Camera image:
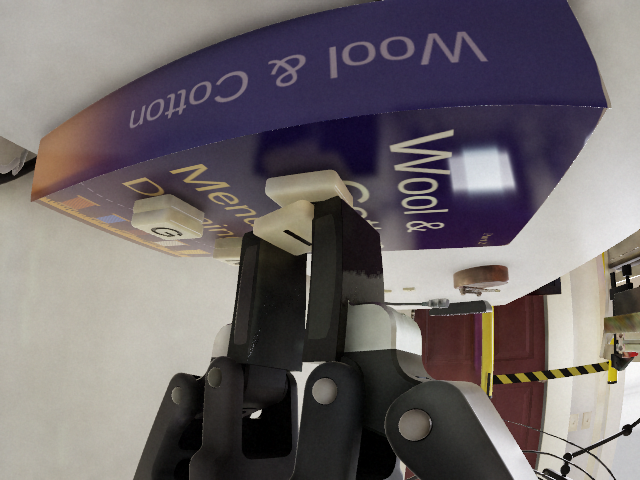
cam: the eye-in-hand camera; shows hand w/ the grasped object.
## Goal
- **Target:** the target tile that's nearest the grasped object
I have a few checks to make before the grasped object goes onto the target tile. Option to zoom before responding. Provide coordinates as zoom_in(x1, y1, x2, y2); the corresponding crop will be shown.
zoom_in(210, 100, 410, 300)
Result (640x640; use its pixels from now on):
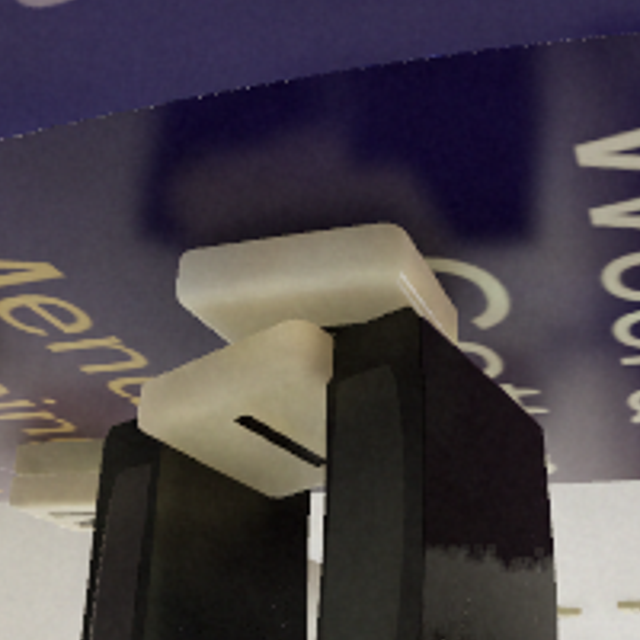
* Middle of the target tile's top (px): (322, 331)
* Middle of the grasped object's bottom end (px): (287, 397)
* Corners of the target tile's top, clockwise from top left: (165, 299), (398, 270), (463, 362), (265, 379)
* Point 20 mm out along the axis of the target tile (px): (310, 568)
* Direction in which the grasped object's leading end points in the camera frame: [0.02, -0.89, 0.45]
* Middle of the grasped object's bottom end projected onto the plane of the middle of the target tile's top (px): (289, 355)
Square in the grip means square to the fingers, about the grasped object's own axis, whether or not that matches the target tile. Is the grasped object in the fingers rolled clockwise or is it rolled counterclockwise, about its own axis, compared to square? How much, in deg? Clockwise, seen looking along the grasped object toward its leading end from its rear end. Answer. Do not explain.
1° counterclockwise
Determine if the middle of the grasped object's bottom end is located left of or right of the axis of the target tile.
Left
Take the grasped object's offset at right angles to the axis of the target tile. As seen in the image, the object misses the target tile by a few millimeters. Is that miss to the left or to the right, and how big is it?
To the left, 2.7 mm
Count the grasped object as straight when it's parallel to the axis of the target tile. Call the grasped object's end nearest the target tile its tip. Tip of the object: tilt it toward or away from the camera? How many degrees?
Toward, 11°
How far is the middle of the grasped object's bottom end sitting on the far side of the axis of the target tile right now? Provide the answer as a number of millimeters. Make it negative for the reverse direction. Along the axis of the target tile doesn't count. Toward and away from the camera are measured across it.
6.0
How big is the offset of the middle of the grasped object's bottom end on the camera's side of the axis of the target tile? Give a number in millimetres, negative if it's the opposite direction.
-6.0
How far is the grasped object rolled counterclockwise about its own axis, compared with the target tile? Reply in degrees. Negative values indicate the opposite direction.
18
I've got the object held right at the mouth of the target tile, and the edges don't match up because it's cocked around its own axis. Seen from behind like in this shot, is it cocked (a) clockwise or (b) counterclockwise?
b
